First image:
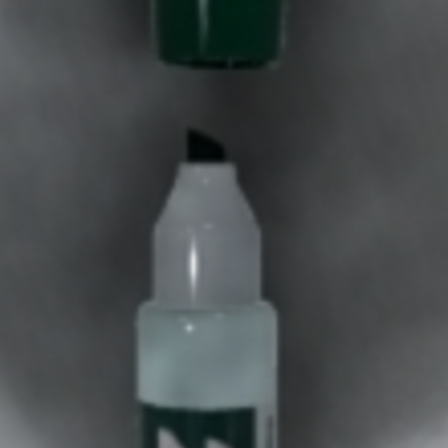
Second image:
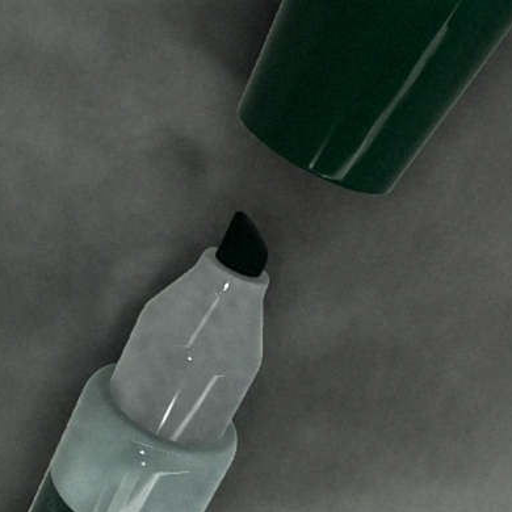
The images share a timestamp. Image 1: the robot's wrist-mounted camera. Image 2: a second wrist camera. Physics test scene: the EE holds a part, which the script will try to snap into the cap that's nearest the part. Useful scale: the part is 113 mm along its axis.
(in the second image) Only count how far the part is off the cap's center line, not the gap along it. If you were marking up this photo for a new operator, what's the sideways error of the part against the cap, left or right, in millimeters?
Left, 2.1 mm
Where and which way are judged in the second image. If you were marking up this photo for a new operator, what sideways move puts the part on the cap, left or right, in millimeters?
Right, 2.1 mm
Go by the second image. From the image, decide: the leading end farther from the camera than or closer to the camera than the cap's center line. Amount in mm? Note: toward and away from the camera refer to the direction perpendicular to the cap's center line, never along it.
Closer, 1.0 mm
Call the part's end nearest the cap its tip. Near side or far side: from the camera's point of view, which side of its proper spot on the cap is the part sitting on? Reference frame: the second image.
Near side
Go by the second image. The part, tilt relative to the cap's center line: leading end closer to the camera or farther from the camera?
Farther
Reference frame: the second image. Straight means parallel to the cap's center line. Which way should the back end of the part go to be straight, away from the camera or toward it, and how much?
Away from the camera, 3.5 degrees.
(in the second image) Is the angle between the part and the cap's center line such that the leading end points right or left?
Left
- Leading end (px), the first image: (198, 127)
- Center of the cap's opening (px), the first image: (218, 64)
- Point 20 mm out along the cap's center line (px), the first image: (216, 225)
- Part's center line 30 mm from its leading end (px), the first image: (199, 368)
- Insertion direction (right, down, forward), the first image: [0.01, -0.97, -0.25]
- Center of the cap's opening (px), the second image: (313, 149)
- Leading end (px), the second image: (249, 216)
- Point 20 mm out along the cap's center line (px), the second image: (213, 325)
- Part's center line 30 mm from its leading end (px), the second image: (128, 461)
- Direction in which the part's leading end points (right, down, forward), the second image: [0.37, -0.80, -0.47]
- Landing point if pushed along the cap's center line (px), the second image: (291, 140)
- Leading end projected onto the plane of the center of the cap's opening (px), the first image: (199, 64)
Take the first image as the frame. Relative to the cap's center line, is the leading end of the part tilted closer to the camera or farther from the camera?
Farther
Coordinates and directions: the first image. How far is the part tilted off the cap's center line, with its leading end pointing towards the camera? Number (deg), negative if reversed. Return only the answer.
-4.3
